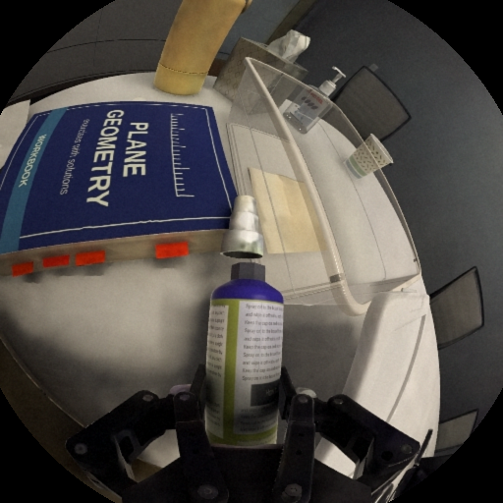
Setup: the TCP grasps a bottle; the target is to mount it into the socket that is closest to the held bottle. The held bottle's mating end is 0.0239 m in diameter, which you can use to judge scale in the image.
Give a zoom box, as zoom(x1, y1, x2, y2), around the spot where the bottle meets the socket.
zoom(170, 220, 330, 380)
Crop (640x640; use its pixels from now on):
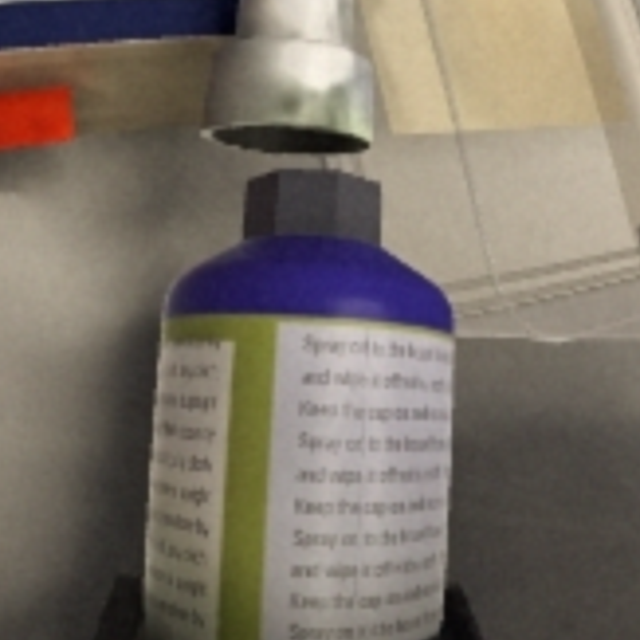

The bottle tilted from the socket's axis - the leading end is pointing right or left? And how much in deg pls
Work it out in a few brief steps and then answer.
Leading end at (315, 189)
50 mm back along its center line: (301, 469)
If it were straight, that would be at (298, 462)
The difference has a component of 1.9 px right
At about 5.72 px/mm, that's 1.9 / 5.72 = 0.3 mm
Its rear end leans asin(0.3 / 50) = 0° that way
So: 0°

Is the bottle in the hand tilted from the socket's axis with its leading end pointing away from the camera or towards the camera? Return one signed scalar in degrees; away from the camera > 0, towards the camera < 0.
10

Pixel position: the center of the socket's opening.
(285, 141)

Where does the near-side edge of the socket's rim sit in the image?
(285, 126)

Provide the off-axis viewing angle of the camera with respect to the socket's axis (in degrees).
80

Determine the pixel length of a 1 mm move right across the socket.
5.5

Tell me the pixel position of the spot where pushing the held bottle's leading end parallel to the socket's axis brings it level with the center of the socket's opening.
(318, 145)
